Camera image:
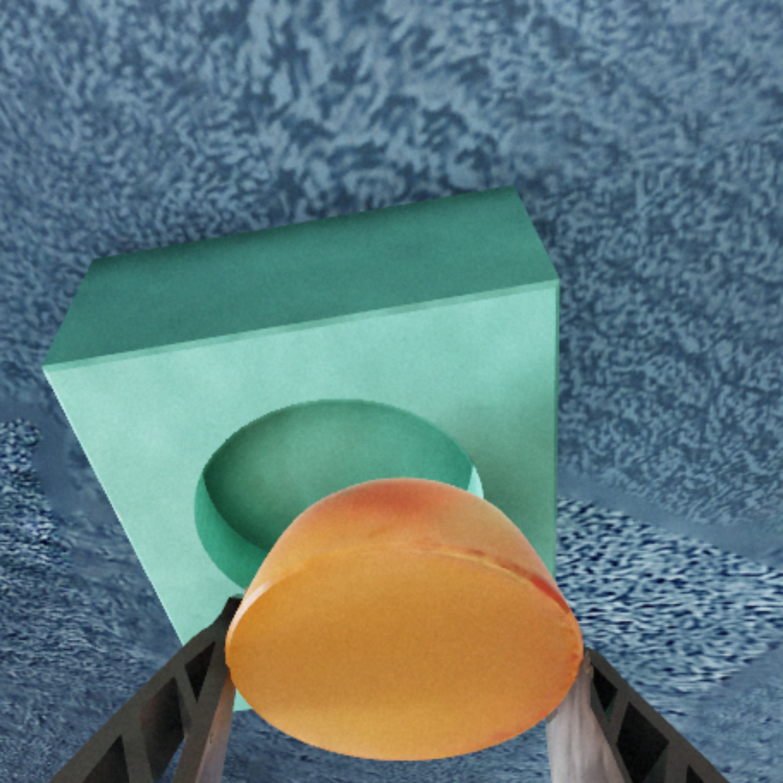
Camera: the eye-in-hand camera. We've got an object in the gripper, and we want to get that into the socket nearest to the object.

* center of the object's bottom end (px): (400, 564)
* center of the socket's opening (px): (339, 520)
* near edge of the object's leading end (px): (397, 470)
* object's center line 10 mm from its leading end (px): (401, 625)
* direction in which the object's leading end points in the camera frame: [0.02, -0.70, 0.72]
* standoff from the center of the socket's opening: 7 mm
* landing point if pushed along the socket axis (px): (396, 524)
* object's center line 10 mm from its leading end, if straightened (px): (406, 624)

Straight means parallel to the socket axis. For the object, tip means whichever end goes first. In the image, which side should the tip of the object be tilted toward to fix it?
Left

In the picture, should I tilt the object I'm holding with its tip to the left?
Yes

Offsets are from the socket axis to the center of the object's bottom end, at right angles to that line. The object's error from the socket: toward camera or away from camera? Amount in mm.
Away from camera, 2 mm.

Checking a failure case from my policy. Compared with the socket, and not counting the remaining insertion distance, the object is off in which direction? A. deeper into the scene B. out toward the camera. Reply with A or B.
A

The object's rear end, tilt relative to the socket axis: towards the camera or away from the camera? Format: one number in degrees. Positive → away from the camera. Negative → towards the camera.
1
